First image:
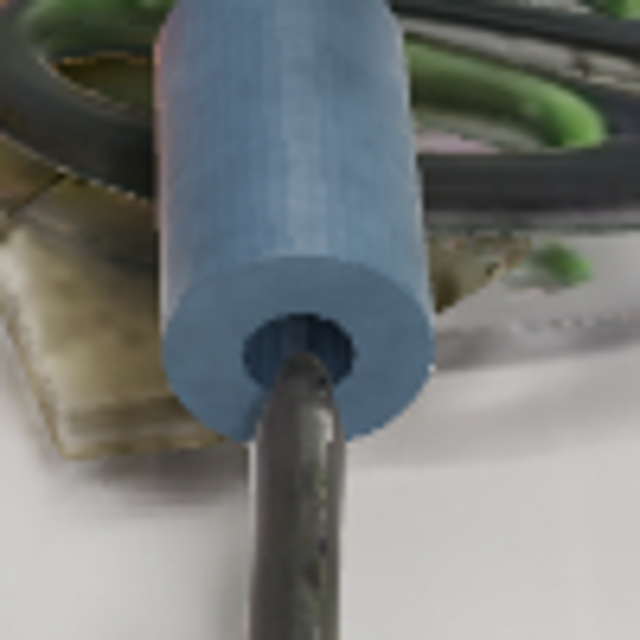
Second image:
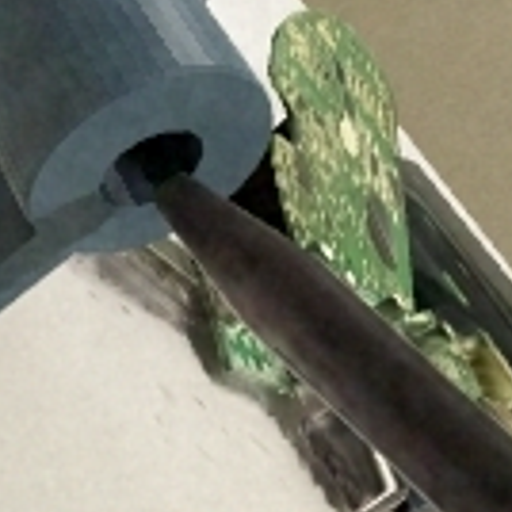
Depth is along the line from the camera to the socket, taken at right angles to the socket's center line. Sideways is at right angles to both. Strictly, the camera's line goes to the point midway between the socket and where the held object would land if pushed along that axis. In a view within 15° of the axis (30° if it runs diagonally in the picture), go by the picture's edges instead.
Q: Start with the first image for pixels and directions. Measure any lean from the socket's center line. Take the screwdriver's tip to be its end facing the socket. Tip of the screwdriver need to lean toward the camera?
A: Yes

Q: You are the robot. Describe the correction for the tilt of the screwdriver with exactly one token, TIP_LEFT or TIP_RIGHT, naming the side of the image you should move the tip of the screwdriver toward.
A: TIP_LEFT

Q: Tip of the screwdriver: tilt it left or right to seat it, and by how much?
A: Left by 3°
